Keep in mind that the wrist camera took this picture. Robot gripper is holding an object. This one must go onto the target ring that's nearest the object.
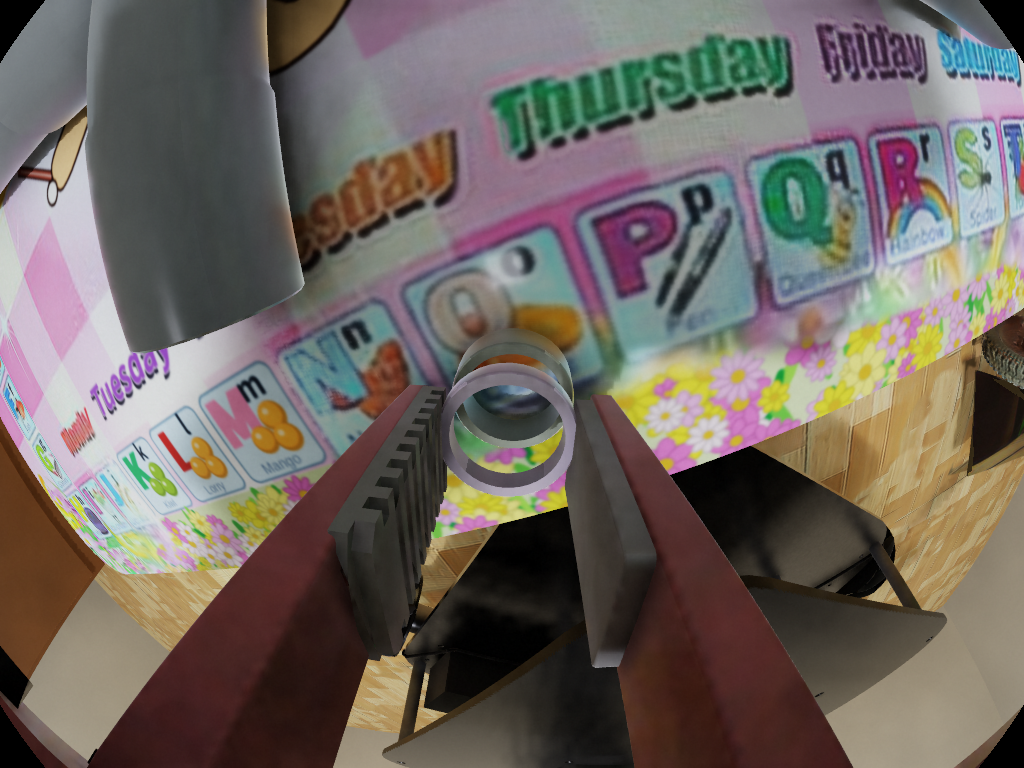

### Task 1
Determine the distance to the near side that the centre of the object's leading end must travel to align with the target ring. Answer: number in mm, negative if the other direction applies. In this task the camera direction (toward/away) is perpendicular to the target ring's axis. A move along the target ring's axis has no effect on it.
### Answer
-0.3
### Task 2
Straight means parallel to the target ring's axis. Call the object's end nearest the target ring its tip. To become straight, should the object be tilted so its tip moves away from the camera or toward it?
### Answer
It should be tilted so its tip moves toward the camera.
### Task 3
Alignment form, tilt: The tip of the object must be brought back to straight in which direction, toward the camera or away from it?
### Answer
The tip must be brought back 7° toward the camera.
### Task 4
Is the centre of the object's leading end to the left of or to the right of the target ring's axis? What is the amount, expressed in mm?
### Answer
0.4 mm left
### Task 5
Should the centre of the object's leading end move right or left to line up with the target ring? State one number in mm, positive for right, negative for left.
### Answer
0.4
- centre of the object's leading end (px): [508, 426]
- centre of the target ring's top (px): [512, 400]
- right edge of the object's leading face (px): [575, 432]
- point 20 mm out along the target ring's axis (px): [507, 462]
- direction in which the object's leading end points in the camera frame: [0.03, -0.35, 0.94]
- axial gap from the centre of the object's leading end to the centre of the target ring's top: 10.2 mm
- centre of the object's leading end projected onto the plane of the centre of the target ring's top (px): [510, 398]
